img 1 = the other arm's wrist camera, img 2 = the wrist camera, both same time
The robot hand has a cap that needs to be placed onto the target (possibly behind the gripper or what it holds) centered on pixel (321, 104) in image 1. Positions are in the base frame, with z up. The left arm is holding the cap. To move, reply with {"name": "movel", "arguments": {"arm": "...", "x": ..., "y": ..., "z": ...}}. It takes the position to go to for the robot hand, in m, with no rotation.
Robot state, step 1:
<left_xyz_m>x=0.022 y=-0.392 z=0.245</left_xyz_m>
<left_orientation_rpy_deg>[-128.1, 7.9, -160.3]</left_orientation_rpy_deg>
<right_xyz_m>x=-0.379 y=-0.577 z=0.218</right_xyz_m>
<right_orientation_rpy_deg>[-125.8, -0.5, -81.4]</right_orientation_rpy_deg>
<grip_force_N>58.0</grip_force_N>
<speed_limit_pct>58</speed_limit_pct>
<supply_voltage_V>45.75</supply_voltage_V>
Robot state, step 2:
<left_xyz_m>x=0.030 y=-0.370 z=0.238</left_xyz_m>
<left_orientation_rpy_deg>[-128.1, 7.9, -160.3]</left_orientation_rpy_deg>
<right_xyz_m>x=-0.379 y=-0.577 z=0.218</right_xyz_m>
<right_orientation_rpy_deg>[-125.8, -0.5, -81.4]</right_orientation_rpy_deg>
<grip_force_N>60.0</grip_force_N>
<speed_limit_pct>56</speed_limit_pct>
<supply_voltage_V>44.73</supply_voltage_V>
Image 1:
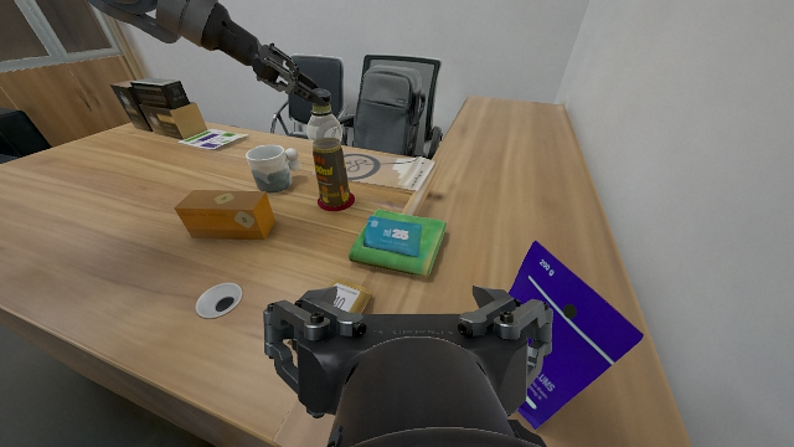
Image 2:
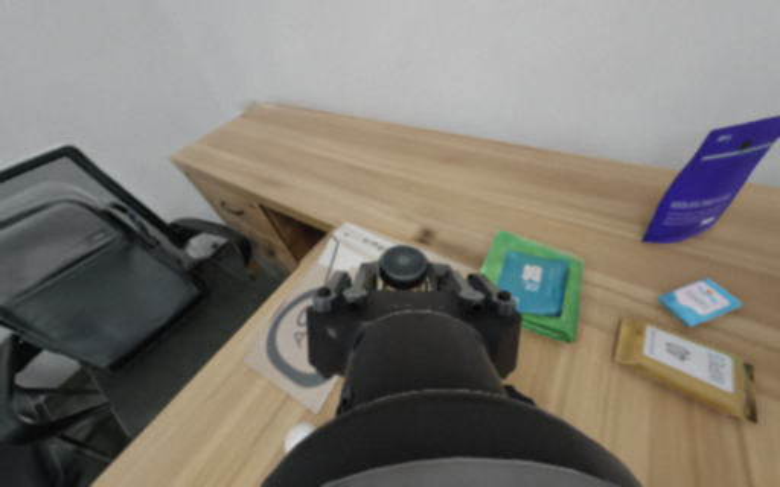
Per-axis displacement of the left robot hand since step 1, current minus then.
x=0.008 y=0.022 z=-0.007

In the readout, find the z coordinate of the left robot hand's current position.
0.238 m
